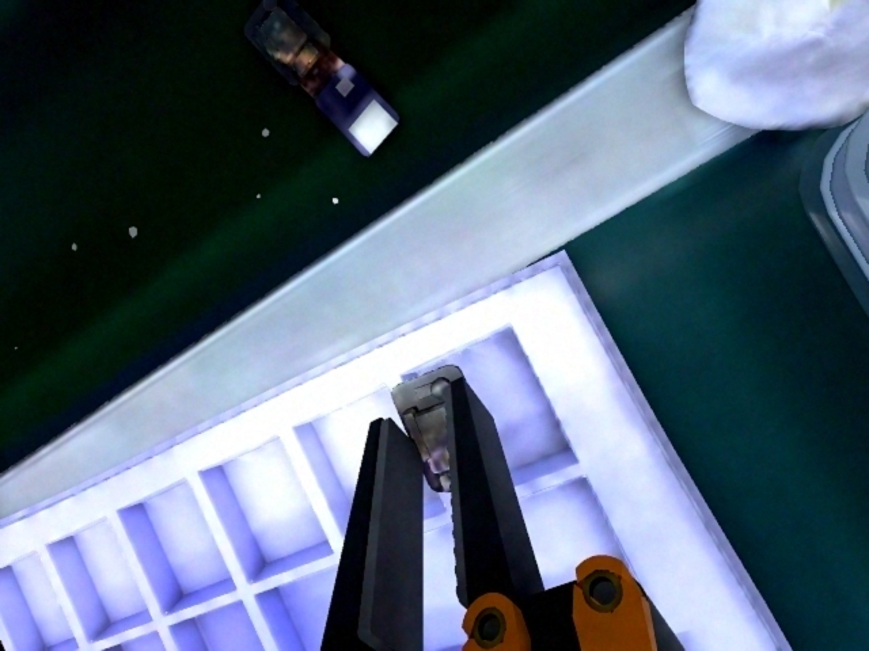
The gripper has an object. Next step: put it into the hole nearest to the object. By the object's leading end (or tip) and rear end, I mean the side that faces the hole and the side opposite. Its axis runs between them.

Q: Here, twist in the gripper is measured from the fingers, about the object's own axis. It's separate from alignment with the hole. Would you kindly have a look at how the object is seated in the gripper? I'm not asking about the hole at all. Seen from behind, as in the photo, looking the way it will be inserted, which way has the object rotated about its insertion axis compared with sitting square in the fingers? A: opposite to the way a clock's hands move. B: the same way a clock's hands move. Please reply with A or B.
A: B
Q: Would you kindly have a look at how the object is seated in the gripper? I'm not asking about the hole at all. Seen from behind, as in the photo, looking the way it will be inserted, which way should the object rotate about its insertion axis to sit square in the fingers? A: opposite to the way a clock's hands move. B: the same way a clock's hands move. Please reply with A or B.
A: A
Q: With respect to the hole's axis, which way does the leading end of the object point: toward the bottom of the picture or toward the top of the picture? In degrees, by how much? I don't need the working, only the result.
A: Up, 1°
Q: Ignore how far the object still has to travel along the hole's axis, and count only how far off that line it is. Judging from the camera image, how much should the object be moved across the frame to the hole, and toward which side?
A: 11.0 mm toward the right
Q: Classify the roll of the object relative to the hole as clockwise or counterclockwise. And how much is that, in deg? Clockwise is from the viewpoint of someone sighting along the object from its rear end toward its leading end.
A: Clockwise, 4°
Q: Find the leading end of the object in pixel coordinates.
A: (445, 428)
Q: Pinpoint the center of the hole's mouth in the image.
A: (485, 416)
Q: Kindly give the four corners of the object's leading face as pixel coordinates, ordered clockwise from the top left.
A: (388, 387), (457, 360), (504, 471), (433, 493)
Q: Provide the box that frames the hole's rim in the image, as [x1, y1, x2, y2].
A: [399, 321, 580, 505]
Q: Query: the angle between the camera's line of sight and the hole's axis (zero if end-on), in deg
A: 18°
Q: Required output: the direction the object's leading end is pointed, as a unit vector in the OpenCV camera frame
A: [0.23, -0.10, 0.97]
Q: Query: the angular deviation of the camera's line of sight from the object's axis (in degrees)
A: 22°
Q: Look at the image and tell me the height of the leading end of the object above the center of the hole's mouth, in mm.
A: 18.6 mm
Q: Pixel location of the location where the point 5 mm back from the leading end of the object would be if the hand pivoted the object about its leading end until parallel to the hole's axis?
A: (441, 433)
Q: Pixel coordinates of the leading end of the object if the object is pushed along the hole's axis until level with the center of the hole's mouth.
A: (456, 413)
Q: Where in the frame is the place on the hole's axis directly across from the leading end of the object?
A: (477, 432)
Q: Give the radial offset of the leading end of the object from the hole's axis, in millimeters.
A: 11.0 mm
